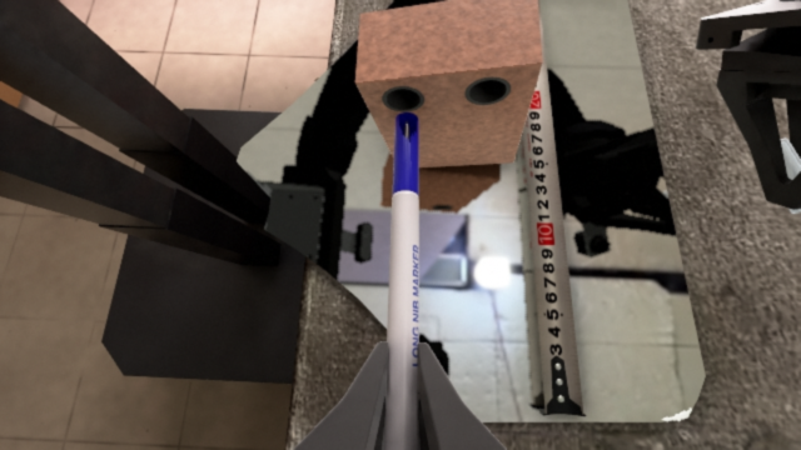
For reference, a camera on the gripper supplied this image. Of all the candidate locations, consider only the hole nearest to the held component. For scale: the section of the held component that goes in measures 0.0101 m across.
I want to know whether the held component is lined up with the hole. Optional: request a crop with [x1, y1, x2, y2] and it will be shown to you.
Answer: [310, 50, 470, 210]
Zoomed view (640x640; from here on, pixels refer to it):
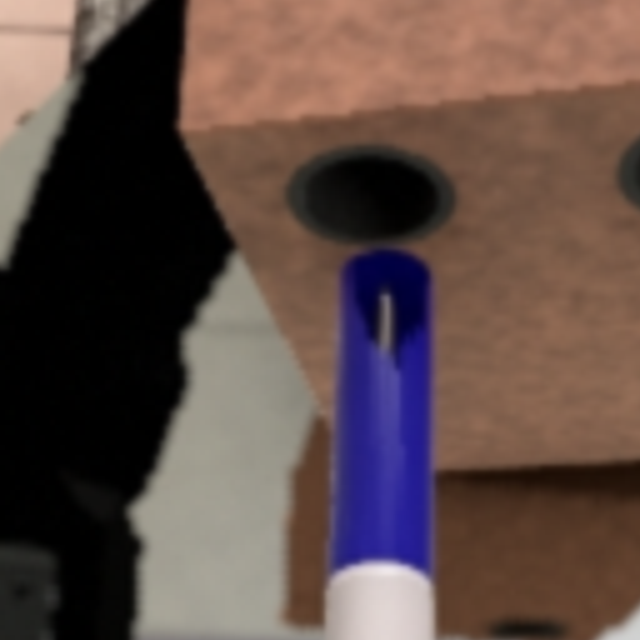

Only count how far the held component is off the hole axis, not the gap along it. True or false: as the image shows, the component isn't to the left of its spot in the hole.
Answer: True

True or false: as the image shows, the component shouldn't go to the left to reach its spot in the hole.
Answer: False

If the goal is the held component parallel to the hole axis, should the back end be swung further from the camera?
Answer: yes

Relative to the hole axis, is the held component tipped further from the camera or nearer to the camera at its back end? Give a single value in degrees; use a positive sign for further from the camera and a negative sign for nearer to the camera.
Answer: -10.6

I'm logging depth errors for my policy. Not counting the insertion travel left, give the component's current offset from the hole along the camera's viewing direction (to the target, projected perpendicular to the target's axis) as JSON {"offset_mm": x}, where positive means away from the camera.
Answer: {"offset_mm": -2}

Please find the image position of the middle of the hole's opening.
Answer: (371, 199)

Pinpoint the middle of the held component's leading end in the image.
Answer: (385, 280)

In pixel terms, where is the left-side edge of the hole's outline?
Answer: (302, 197)

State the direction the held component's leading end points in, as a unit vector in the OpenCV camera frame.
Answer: [0.02, -0.91, 0.42]

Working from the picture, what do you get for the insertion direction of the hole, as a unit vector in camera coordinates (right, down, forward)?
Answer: [0.03, -0.97, 0.24]

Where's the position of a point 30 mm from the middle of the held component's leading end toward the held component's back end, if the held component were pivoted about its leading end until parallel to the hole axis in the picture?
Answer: (377, 539)

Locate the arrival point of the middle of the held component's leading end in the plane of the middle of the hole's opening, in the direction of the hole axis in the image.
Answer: (388, 188)

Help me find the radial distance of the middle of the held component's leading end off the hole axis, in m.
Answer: 0.003 m
